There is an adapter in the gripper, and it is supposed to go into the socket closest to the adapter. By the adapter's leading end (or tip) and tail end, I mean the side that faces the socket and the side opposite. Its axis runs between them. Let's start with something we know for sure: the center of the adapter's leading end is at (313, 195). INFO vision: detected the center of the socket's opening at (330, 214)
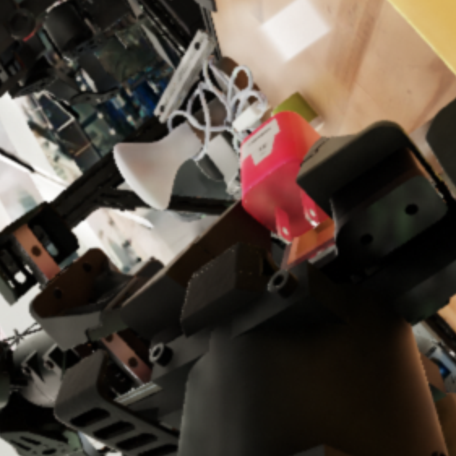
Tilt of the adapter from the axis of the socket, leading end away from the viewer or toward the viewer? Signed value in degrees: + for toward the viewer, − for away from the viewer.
-19.8
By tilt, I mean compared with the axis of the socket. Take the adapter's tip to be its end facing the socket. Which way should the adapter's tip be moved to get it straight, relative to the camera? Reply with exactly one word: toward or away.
toward
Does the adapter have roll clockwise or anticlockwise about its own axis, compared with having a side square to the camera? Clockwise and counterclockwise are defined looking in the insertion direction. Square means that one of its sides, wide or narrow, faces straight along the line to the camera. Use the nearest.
clockwise
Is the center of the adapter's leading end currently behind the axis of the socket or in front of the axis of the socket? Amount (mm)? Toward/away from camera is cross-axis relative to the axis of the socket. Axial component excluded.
Can't tell exactly from this view: probably between 2.0 mm behind and 12.0 mm behind. I'd look again from closer, or from another side.
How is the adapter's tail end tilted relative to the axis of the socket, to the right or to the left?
left
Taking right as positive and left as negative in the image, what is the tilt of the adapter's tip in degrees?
8.4°
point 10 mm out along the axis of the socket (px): (317, 197)
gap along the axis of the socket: 10.6 mm
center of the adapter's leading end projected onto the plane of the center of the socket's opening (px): (327, 213)
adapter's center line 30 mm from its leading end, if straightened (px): (271, 141)
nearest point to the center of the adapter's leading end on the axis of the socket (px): (316, 196)
